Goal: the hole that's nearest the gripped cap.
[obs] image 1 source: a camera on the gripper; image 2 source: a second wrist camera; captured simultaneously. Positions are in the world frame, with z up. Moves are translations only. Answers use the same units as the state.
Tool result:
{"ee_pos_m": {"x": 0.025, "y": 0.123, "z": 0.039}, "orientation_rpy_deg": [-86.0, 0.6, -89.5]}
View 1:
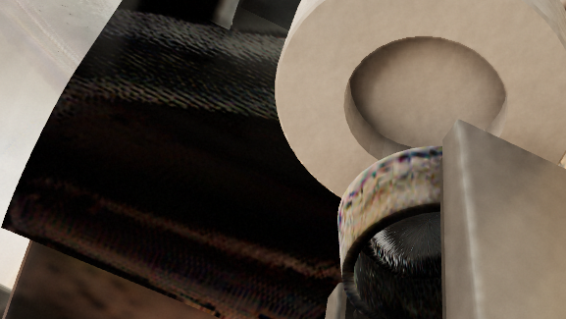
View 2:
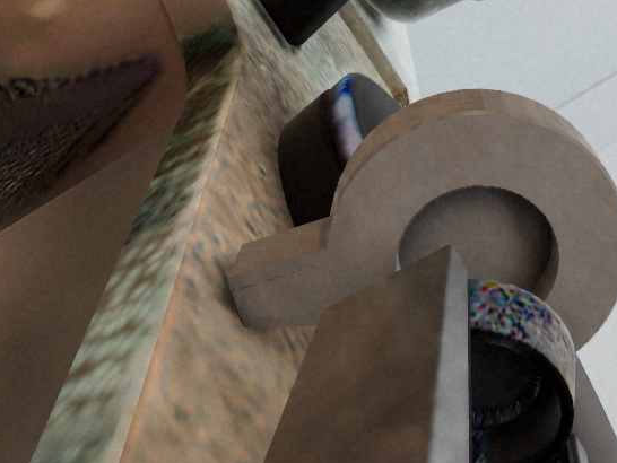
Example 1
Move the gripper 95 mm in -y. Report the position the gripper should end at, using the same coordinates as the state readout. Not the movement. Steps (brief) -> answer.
Now at {"x": 0.025, "y": 0.123, "z": 0.039}
Move by {"x": 0.000, "y": -0.095, "z": 0.000}
x: 0.025 + 0.000 = 0.025
y: 0.123 - 0.095 = 0.028
z: 0.039 + 0.000 = 0.039
So: {"x": 0.025, "y": 0.028, "z": 0.039}
